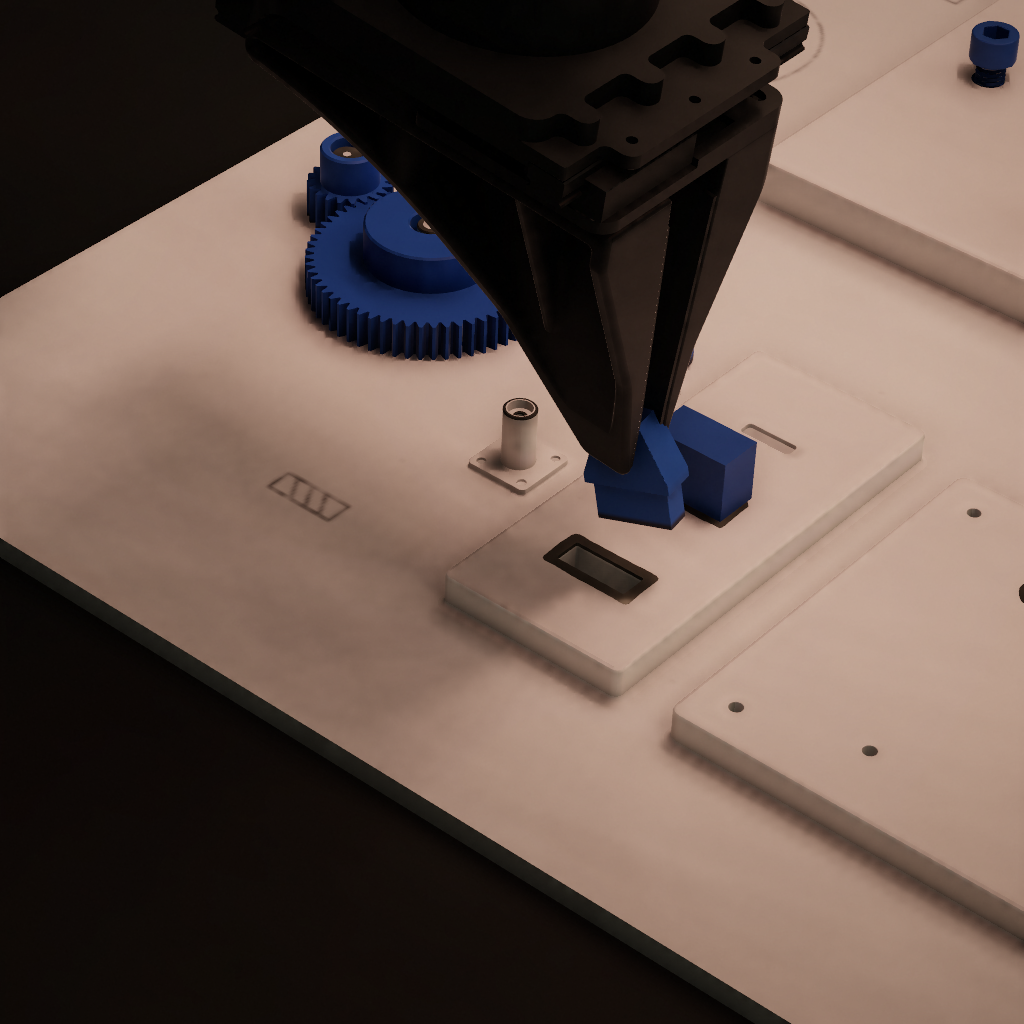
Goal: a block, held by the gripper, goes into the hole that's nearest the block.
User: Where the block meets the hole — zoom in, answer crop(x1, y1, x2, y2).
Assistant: crop(460, 410, 770, 720)
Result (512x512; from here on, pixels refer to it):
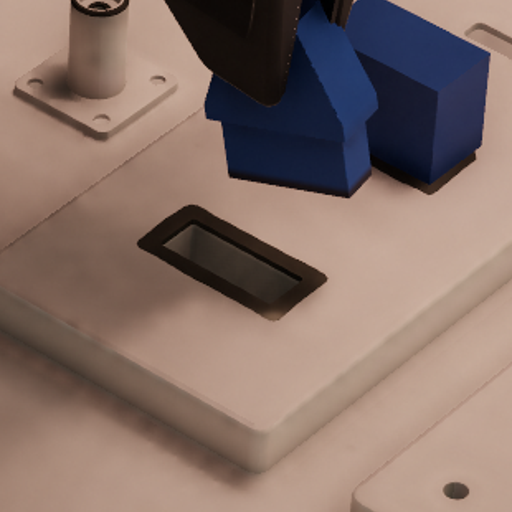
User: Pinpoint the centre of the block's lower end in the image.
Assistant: (300, 176)
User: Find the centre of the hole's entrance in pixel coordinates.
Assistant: (231, 261)
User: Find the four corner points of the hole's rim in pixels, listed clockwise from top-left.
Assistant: (158, 243), (193, 217), (304, 278), (270, 305)
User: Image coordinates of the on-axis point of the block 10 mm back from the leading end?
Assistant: (291, 111)
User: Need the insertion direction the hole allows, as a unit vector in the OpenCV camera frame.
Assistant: [-0.03, 0.79, 0.62]
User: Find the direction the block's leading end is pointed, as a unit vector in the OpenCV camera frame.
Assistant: [0.14, 0.86, 0.50]
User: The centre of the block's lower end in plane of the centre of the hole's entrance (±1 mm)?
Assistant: no
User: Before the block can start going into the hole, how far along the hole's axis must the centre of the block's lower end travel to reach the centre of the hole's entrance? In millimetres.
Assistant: 15.3 mm
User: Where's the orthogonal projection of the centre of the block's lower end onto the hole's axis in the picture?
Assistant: (236, 172)
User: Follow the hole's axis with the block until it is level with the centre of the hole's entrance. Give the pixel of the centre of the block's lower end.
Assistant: (293, 264)
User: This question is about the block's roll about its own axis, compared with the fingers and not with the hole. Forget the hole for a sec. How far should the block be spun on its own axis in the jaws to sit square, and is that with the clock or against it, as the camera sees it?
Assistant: 11 degrees with the clock
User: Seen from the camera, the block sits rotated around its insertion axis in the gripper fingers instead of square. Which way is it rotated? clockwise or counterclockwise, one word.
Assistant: counterclockwise
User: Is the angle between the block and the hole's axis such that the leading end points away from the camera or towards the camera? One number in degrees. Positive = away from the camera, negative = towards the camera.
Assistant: -7
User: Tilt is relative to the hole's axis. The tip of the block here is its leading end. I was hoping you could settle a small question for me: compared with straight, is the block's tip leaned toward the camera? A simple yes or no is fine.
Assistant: Yes
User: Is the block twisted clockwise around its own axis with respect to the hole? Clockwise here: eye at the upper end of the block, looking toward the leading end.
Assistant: no
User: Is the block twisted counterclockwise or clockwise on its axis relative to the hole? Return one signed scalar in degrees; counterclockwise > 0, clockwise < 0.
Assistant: 10
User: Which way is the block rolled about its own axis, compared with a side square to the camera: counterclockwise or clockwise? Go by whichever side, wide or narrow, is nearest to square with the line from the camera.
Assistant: clockwise
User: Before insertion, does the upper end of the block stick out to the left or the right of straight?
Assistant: left
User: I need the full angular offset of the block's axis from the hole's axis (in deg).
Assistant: 13
